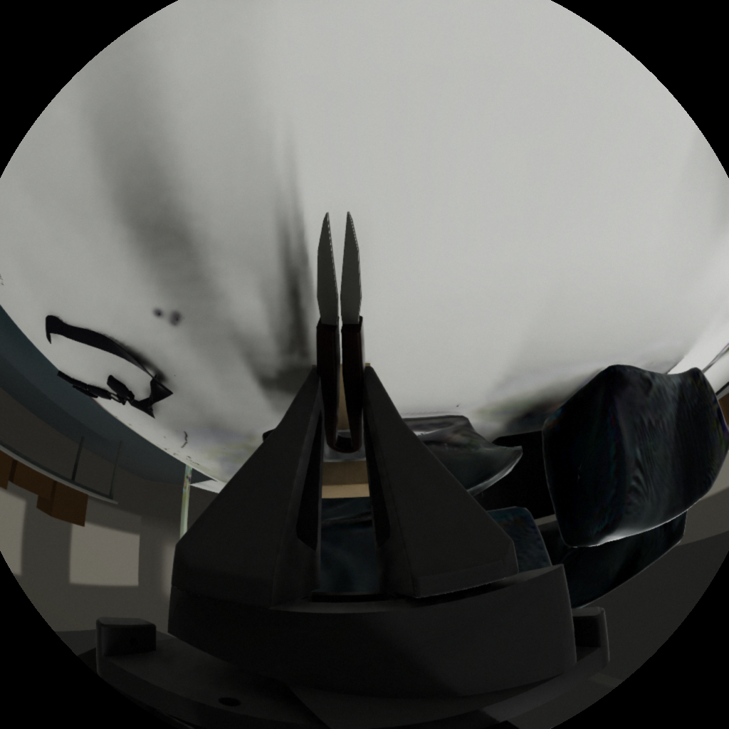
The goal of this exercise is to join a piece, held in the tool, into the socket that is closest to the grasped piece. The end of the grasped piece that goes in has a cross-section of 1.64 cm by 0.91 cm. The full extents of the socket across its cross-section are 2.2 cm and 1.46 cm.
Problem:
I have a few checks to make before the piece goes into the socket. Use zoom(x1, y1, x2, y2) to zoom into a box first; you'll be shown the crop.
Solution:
zoom(290, 370, 420, 500)
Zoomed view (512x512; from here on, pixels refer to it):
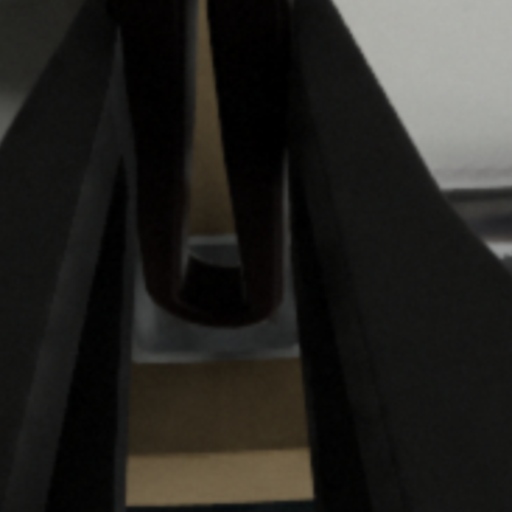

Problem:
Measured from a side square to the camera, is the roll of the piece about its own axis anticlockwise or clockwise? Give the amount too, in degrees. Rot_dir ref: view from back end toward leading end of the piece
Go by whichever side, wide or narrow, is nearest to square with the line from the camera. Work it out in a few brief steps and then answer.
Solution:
Across its leading end, its midline runs from (182, 301) to (253, 308)
Square to the camera, that would run from (182, 306) to (253, 303)
So it's rolled about 10° clockwise
=> 10° clockwise

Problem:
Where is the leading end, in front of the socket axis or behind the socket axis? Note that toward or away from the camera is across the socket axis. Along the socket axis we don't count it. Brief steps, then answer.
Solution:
Leading end at (218, 305), socket at (217, 296)
Gap along the axis ≈ 3.7 mm
Pushed straight in, it lands at (219, 314)
Its miss has a component of 17.6 px toward the viewer
Scale that way ≈ 7.36 px/mm
Offset = 17.6 / 7.36 = 2.4 mm
=> in front

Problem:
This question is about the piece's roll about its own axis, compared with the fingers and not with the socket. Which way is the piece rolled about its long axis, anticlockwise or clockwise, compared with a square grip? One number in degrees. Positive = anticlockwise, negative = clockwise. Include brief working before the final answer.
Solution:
Across its leading end, its midline runs from (182, 301) to (253, 308)
Square in the fingers, that would run from (182, 305) to (254, 304)
So it's rolled about 8° clockwise
=> -8

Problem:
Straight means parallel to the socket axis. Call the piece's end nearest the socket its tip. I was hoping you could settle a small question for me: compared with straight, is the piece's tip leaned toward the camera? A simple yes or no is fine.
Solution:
Yes

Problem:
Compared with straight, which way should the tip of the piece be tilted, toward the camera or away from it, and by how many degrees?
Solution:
Away from the camera, 10°

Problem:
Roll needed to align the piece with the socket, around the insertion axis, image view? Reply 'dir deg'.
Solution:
ccw 9

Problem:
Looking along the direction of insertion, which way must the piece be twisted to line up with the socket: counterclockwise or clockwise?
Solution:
counterclockwise
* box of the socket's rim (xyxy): [131, 240, 307, 353]
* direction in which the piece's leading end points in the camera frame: [-0.03, 0.72, 0.69]
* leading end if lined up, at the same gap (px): (216, 287)
